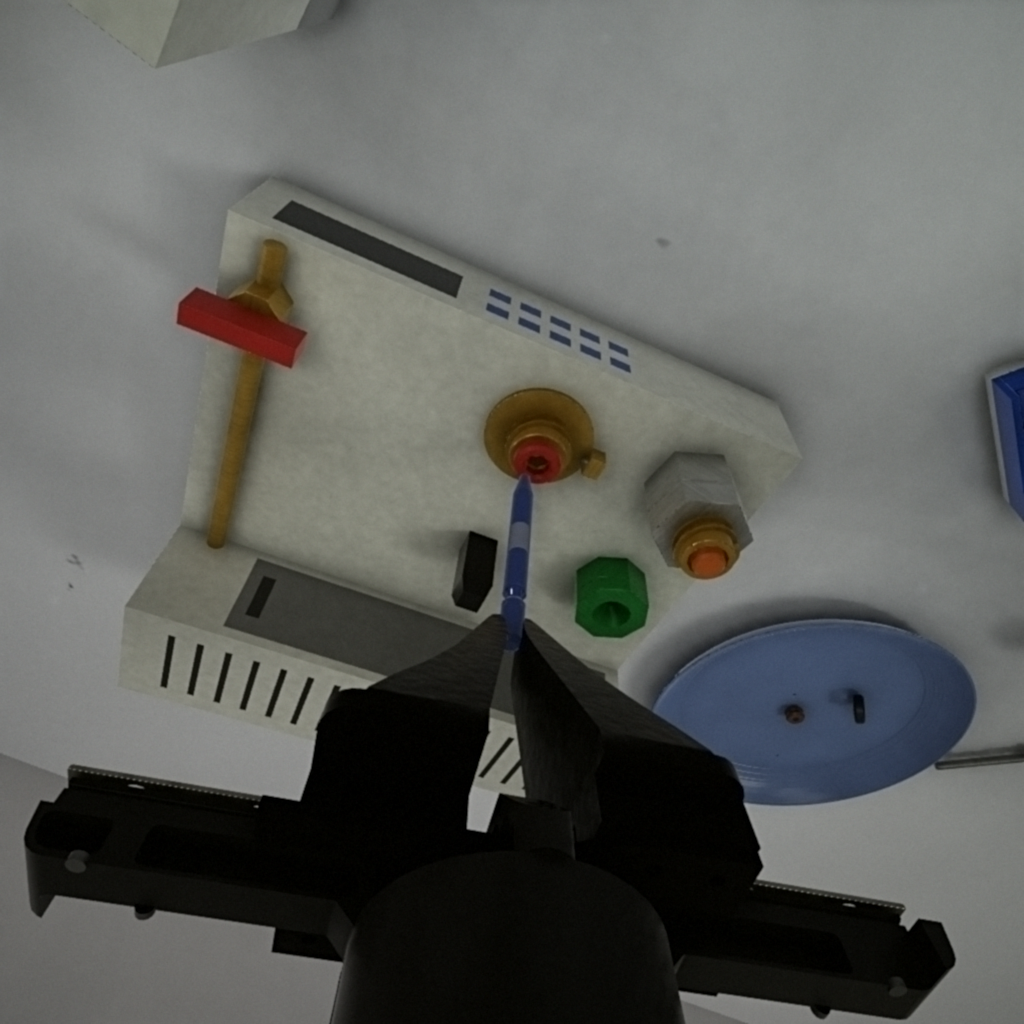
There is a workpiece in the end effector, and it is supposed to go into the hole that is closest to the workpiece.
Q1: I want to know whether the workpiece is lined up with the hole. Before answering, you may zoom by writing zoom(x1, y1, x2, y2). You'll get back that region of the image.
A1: zoom(470, 430, 580, 540)
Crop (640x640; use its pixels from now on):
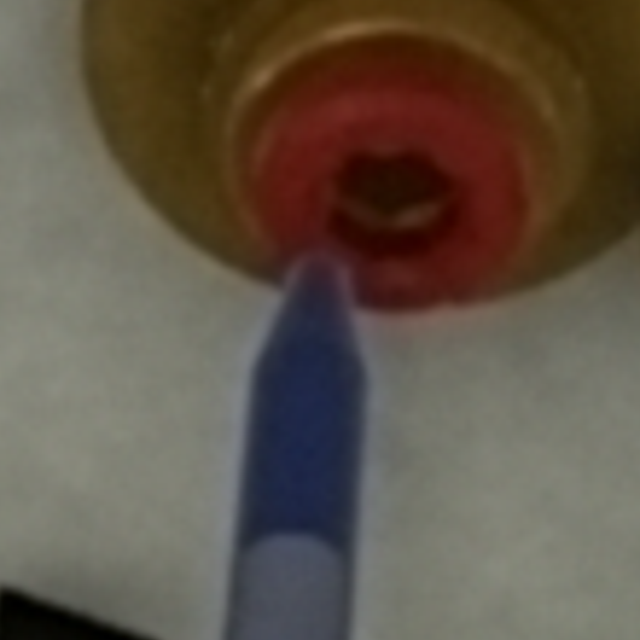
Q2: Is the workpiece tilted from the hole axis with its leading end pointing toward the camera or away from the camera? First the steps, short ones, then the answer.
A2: Leading end at [319, 272]
30 mm back along its center line: [290, 598]
If it were straight, that would be at [295, 572]
The difference has a component of 26.8 px away from the camera
At about 12.77 px/mm, that's 26.8 / 12.77 = 2.1 mm
Its back end leans asin(2.1 / 30) = 4° that way, so its leading end points toward the camera
So: Toward
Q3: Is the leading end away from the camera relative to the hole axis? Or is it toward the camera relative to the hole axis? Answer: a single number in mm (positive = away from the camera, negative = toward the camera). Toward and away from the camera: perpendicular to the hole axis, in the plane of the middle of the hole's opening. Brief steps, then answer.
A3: Leading end at [319, 272], hole at [389, 216]
Gap along the axis ≈ 2.2 mm
Pushed straight in, it lands at [321, 251]
Its miss has a component of 40.4 px away from the camera
Scale that way ≈ 12.5 px/mm
Offset = 40.4 / 12.5 = 3.2 mm
So: 3.2
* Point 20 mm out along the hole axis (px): [378, 406]
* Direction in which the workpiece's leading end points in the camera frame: [0.07, -0.68, 0.73]
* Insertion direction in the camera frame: [0.06, -0.63, 0.77]
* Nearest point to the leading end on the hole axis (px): [388, 236]
